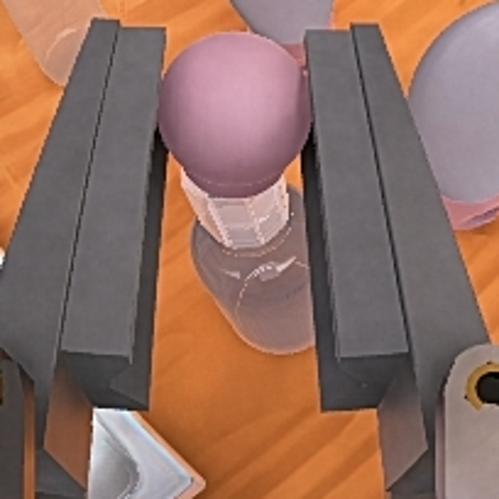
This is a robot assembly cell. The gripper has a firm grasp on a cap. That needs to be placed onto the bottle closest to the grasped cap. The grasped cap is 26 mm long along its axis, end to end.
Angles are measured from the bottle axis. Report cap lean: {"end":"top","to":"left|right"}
{"end":"top","to":"right"}

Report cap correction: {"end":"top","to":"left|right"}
{"end":"top","to":"left"}

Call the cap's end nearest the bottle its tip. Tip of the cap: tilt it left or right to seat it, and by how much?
Right by 11°

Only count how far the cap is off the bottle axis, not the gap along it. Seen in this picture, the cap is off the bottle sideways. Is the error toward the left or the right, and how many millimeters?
Toward the right, 1.6 mm
